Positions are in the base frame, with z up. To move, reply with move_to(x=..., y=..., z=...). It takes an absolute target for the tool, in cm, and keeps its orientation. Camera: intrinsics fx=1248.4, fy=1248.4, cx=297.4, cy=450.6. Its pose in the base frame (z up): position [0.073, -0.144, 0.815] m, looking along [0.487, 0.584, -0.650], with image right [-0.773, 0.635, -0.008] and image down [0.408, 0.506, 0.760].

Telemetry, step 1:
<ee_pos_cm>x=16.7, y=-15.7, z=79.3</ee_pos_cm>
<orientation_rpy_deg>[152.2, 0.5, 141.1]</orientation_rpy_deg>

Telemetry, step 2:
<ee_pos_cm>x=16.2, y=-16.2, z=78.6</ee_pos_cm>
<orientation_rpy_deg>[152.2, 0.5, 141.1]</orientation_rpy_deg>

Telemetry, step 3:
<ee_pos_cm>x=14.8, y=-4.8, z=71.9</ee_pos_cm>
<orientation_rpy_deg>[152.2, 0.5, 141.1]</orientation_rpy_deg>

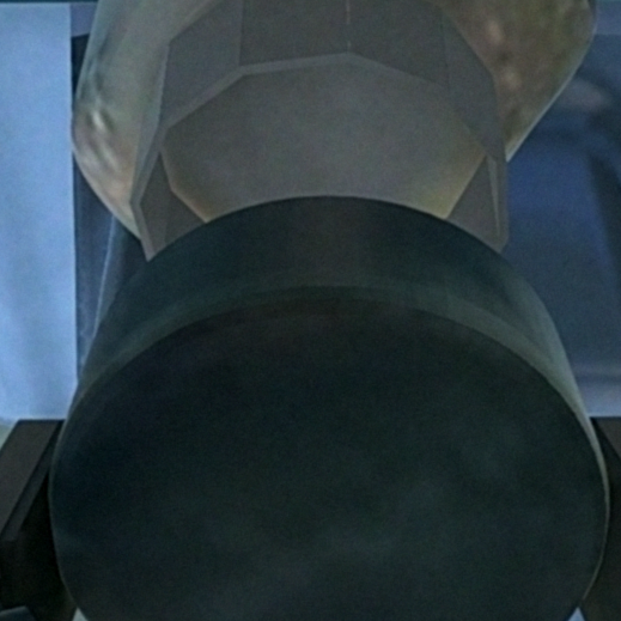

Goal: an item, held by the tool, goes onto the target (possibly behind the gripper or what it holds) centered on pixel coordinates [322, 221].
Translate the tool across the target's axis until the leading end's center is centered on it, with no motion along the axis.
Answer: move_to(x=14.8, y=-4.9, z=71.9)
